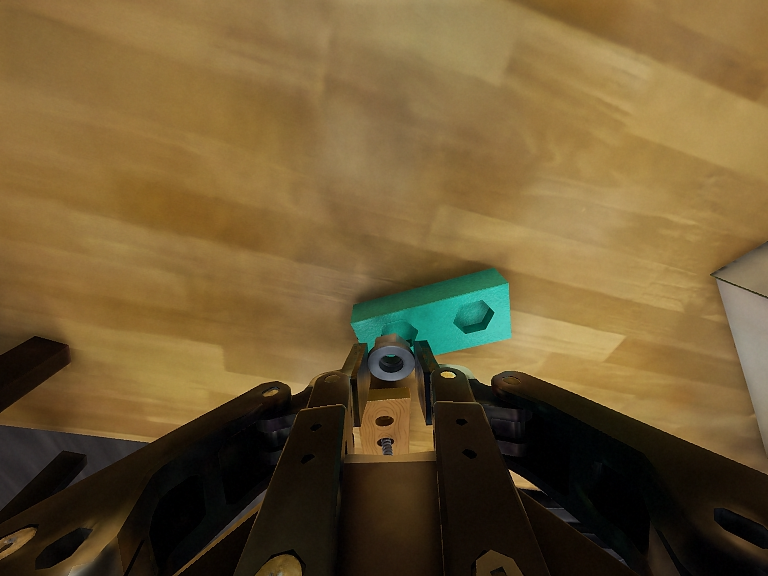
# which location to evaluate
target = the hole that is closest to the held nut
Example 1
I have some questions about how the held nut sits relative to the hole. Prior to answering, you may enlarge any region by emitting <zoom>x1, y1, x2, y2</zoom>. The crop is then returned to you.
<zoom>330, 280, 430, 380</zoom>
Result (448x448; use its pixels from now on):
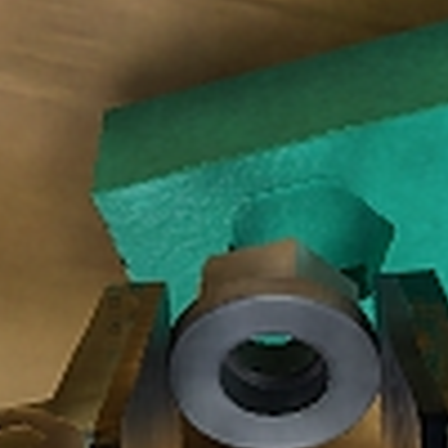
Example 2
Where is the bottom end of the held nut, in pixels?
(271, 303)
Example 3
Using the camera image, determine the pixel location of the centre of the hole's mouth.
(307, 249)
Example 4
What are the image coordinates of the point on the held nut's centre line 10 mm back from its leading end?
(273, 364)
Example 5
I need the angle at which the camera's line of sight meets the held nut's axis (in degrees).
42 degrees
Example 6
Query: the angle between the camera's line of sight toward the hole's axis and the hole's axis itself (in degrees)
40 degrees
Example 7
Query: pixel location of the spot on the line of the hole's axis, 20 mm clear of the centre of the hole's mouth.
(318, 358)
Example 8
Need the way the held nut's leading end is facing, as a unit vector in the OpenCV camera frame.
[0.00, -0.48, 0.88]
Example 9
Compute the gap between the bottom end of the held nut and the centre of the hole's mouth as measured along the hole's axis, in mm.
17.6 mm
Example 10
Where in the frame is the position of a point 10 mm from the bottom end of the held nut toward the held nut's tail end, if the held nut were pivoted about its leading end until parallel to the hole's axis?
(275, 365)
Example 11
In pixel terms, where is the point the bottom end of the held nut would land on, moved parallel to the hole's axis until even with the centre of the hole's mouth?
(266, 210)
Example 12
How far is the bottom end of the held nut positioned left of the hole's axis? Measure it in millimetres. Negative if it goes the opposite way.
5.1
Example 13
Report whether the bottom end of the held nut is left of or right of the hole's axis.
Left
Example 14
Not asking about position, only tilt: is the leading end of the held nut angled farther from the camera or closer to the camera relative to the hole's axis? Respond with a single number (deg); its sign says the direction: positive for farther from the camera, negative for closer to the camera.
1
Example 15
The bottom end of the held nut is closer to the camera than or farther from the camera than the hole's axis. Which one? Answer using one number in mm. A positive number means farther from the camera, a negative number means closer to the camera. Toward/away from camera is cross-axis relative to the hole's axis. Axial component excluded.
-7.1
